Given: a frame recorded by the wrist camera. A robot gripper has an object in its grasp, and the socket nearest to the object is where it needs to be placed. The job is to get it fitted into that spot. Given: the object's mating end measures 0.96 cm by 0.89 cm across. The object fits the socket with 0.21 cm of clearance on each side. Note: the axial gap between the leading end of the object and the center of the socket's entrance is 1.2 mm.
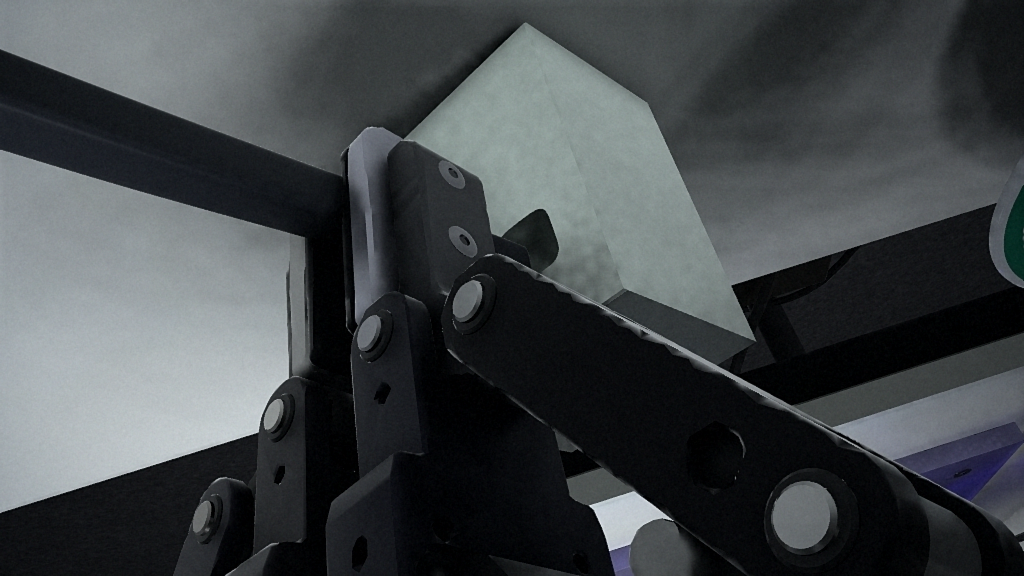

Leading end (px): (515, 272)
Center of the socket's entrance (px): (527, 248)
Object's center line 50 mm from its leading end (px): (289, 197)
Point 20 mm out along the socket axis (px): (451, 217)
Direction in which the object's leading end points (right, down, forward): [0.69, 0.21, 0.69]
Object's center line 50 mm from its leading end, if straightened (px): (291, 189)
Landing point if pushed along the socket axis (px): (520, 273)
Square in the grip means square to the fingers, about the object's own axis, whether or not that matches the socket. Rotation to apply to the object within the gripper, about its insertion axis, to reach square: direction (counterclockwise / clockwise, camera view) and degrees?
counterclockwise, 11.4°
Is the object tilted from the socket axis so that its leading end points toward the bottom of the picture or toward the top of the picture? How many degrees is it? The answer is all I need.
Up, 1.5°
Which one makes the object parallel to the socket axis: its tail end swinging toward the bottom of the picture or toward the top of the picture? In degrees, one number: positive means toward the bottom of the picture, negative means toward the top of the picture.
-1.5
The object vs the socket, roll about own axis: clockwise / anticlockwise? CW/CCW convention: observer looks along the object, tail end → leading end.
Clockwise
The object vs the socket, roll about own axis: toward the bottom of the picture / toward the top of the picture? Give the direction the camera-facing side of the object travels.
Down
